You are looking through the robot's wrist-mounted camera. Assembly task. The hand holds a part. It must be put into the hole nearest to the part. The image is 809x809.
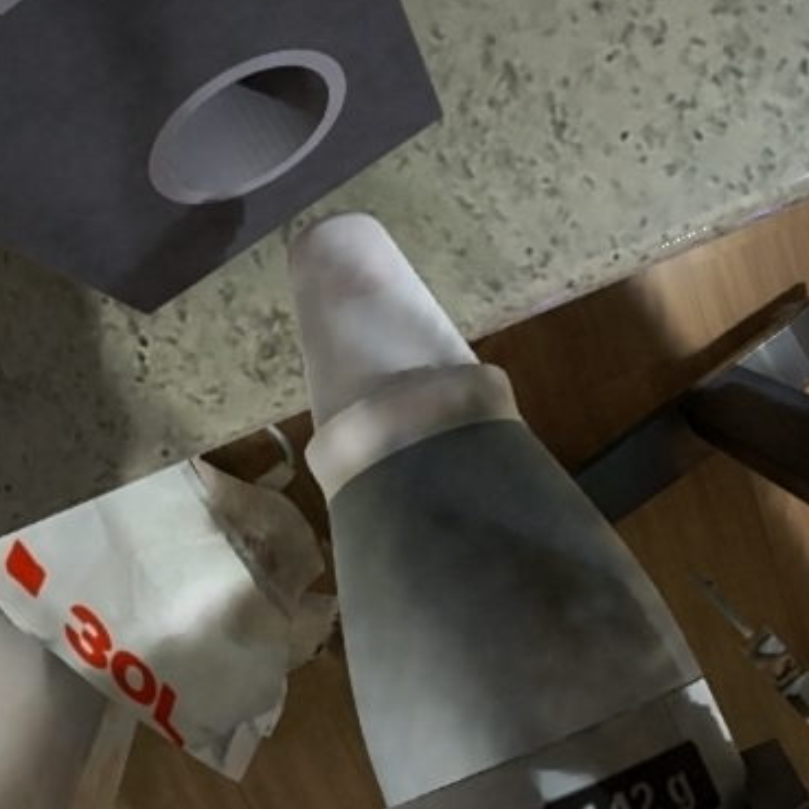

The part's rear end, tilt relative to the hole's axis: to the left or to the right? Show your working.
Leading end at [329, 233]
50 mm back along its center line: [434, 484]
If it were straight, that would be at [472, 472]
The difference has a component of 39.3 px to the left
At about 5.94 px/mm, that's 39.3 / 5.94 = 6.6 mm
Its rear end leans asin(6.6 / 50) = 8° that way, so its leading end points to the right
So: left
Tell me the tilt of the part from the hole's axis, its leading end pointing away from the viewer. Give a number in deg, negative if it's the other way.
7
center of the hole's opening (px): [250, 132]
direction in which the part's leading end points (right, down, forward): [-0.37, -0.90, 0.25]
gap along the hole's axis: 24.4 mm
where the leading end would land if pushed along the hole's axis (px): [263, 124]
